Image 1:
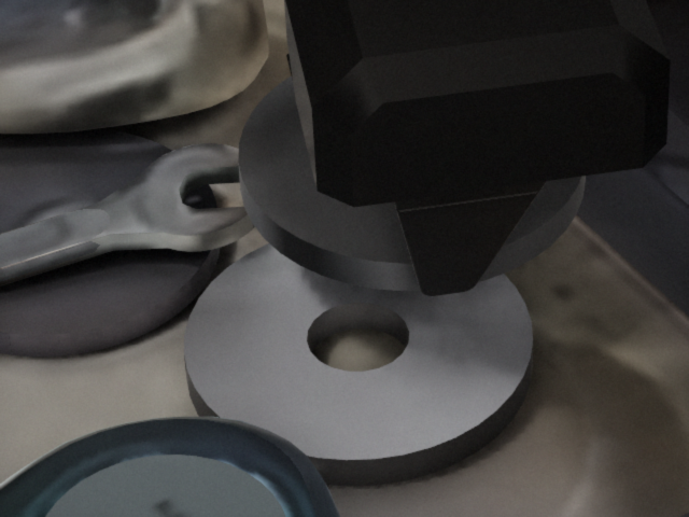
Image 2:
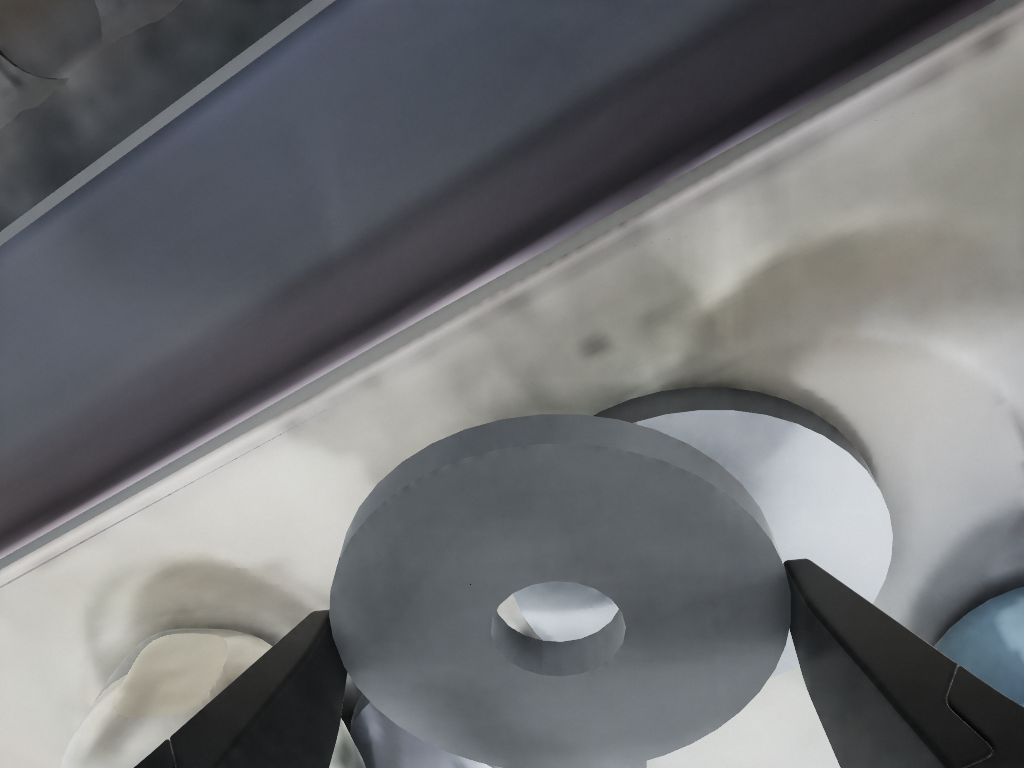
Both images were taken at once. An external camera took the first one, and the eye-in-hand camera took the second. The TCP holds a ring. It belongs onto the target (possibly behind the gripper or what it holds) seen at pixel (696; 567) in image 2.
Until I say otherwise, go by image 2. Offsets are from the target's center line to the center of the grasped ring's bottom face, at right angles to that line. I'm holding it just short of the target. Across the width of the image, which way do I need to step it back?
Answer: To the right.
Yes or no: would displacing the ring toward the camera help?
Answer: No
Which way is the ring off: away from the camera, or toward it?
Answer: toward
